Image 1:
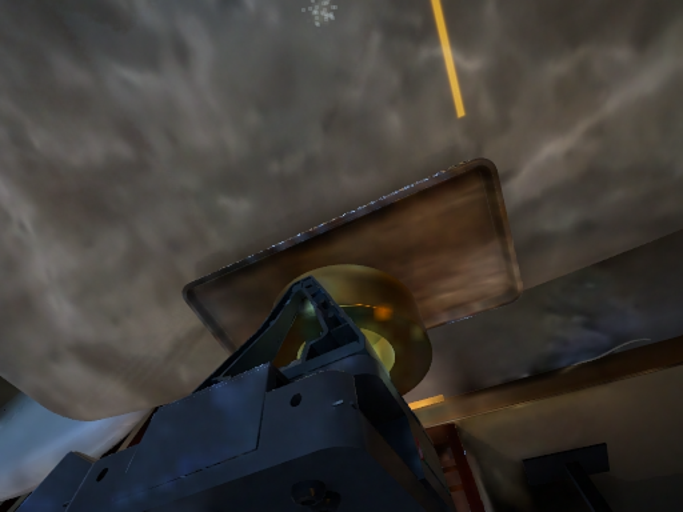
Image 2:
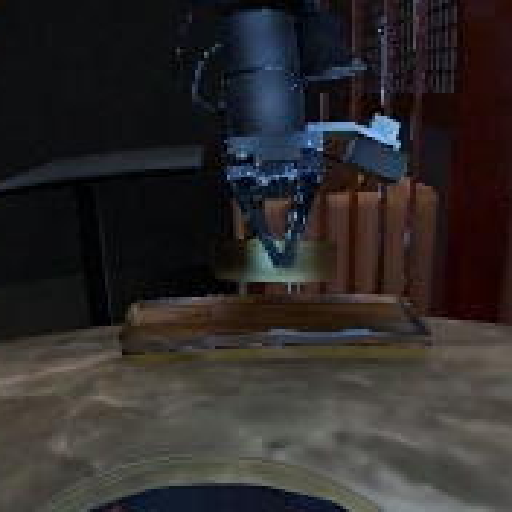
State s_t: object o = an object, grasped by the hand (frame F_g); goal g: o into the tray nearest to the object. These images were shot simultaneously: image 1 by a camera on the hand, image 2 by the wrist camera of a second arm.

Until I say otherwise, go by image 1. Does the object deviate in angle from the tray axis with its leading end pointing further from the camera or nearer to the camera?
nearer
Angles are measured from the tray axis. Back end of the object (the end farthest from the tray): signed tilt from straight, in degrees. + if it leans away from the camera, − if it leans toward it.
10°
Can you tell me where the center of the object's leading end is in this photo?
[345, 322]
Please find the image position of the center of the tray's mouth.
[347, 294]
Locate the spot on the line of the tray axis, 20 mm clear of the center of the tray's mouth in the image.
[346, 309]
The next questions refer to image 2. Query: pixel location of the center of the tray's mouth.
[272, 311]
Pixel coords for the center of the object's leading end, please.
[275, 278]
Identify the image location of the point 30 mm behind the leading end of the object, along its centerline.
[275, 243]
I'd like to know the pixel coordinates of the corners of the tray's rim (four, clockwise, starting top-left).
[135, 302], [399, 296], [429, 332], [121, 339]
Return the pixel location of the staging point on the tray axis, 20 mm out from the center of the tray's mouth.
[272, 289]
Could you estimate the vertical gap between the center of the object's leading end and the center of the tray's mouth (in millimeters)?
28.8 mm
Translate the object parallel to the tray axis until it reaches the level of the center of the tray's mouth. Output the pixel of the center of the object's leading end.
[275, 309]
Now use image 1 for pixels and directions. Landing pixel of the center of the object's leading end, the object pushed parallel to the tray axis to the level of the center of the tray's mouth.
[346, 299]
